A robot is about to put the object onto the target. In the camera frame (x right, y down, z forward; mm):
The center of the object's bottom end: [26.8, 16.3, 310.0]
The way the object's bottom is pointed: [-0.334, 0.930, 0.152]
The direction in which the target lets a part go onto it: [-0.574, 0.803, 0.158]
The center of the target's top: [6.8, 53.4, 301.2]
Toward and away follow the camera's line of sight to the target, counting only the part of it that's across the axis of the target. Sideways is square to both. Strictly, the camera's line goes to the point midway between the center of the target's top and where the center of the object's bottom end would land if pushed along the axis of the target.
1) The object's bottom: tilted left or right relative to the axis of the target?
Right

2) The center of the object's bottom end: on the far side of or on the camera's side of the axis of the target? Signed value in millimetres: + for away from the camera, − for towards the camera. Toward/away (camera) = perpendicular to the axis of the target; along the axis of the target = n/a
14.6

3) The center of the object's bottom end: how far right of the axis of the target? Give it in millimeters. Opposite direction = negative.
-6.9
